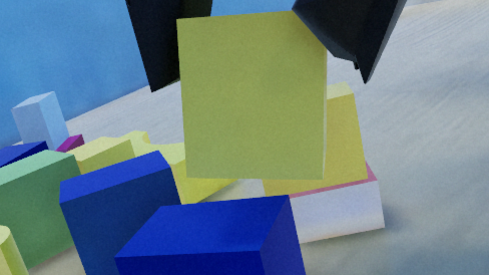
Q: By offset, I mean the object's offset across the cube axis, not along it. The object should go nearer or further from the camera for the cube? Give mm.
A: Further, 2 mm.

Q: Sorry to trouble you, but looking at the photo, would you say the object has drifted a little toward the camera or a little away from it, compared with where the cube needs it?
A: toward

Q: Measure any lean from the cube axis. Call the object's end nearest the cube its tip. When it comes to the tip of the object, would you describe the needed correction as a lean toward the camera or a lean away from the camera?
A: Away

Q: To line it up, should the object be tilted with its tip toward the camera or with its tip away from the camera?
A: Tilt it 4.3° with its tip away from the camera.

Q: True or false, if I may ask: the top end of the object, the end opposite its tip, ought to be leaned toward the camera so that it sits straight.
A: True

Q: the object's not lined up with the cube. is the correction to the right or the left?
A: to the left

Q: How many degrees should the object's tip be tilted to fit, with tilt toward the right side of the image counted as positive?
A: 12.1°

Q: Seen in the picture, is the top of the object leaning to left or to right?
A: right

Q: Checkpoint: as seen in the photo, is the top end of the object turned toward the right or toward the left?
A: right
